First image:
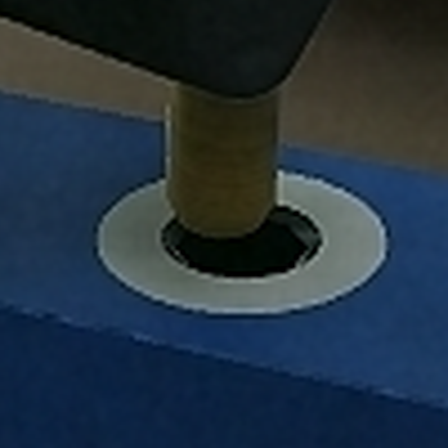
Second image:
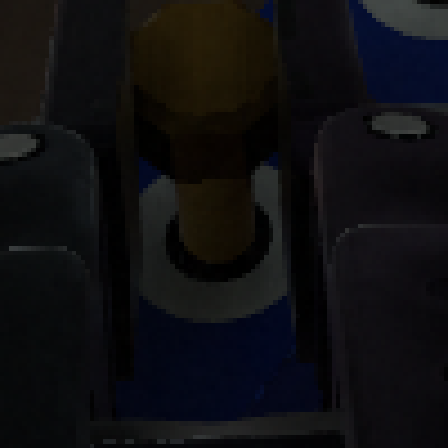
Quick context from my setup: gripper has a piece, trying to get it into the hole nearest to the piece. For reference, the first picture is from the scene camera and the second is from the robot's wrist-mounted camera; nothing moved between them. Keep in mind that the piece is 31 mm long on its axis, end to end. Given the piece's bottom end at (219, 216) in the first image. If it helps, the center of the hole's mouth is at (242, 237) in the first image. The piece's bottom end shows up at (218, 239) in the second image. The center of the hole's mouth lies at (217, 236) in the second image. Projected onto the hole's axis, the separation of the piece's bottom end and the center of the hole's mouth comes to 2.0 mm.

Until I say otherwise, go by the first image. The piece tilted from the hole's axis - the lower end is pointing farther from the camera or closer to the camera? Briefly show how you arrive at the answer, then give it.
Lower end at (219, 216)
10 mm back along its center line: (224, 93)
If it were straight, that would be at (219, 88)
The difference has a component of 4.4 px closer to the camera
At about 6.28 px/mm, that's 4.4 / 6.28 = 0.7 mm
Its upper end leans asin(0.7 / 10) = 4° that way, so its lower end points farther from the camera
Answer: farther
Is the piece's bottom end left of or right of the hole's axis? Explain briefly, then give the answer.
Lower end at (219, 216), hole at (242, 237)
Gap along the axis ≈ 2.0 mm
Pushed straight in, it lands at (219, 242)
Its miss has a component of 22.2 px left
Scale that way ≈ 13.81 px/mm
Offset = 22.2 / 13.81 = 1.6 mm
Answer: left
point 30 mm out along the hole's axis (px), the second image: (178, 66)
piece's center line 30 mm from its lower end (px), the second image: (204, 61)
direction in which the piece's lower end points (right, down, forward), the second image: [0.02, 0.60, 0.80]
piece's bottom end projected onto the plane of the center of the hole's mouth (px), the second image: (220, 250)
